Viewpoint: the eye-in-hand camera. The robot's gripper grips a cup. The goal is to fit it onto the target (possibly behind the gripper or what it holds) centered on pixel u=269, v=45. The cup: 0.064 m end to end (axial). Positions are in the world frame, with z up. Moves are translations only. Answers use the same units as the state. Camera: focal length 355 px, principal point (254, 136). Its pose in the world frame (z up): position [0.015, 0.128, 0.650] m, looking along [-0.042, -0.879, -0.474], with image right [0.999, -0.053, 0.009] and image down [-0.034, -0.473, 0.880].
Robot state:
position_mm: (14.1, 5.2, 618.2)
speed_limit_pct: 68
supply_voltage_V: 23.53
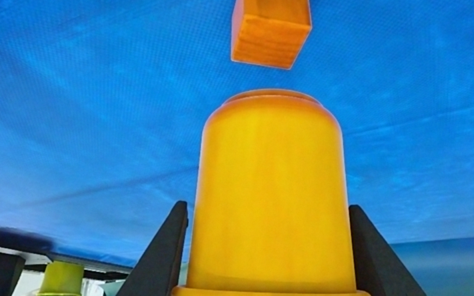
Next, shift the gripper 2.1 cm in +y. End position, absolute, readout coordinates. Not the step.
(14.1, 26.2, 618.2)
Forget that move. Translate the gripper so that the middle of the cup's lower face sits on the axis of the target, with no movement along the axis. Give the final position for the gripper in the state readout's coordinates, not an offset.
(14.0, 14.1, 618.2)
